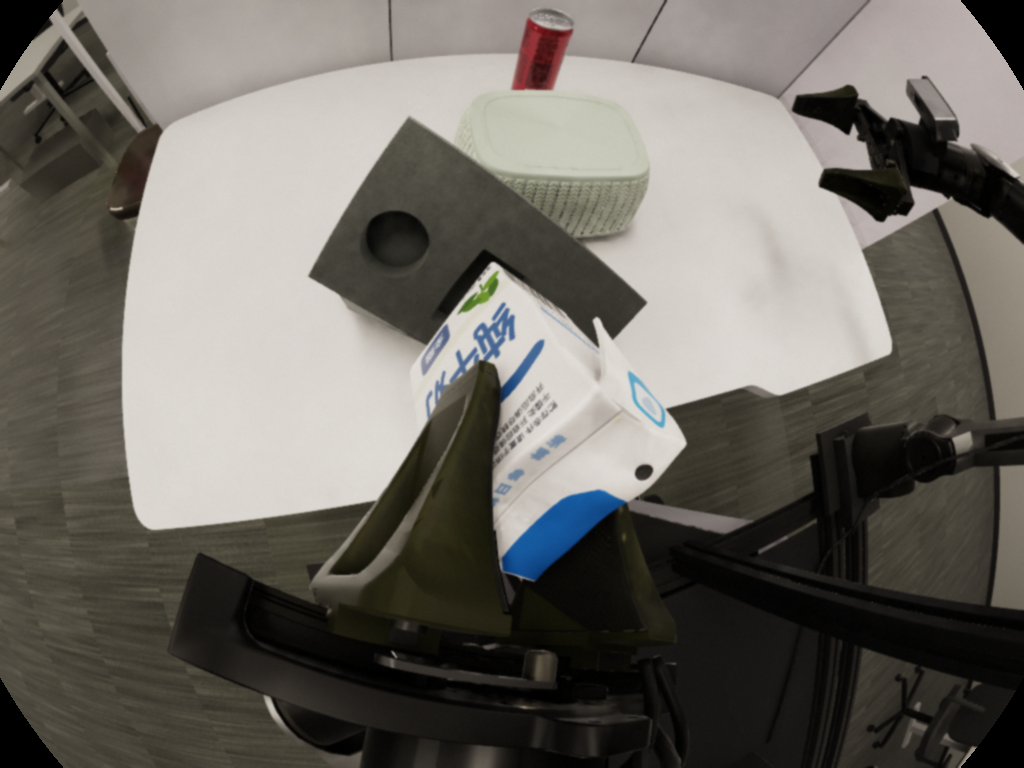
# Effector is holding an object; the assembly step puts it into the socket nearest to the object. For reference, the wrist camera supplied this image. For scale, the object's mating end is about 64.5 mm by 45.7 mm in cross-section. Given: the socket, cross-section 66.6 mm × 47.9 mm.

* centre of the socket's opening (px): (481, 300)
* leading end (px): (485, 337)
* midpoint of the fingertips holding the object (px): (535, 412)
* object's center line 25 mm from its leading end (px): (495, 361)
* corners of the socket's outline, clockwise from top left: (482, 246), (535, 283), (480, 349), (428, 318)
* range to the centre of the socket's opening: 29.7 cm
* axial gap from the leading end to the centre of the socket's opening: 104.4 mm
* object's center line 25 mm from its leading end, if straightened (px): (491, 365)
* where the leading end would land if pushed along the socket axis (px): (471, 268)
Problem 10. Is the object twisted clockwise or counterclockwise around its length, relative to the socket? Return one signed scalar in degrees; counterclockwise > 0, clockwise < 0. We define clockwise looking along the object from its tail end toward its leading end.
-1
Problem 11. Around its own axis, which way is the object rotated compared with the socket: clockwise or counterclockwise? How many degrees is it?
1° clockwise
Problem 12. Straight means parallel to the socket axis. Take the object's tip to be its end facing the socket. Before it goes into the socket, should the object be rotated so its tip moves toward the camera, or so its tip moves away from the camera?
It should be rotated so its tip moves toward the camera.
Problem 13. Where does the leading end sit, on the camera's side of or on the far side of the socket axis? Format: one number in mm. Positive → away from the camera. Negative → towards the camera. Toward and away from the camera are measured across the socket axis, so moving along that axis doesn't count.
-25.8
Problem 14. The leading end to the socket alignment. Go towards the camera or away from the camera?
away
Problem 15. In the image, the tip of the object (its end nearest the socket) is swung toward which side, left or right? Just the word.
left
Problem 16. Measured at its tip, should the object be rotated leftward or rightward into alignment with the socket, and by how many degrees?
Rightward, 5°
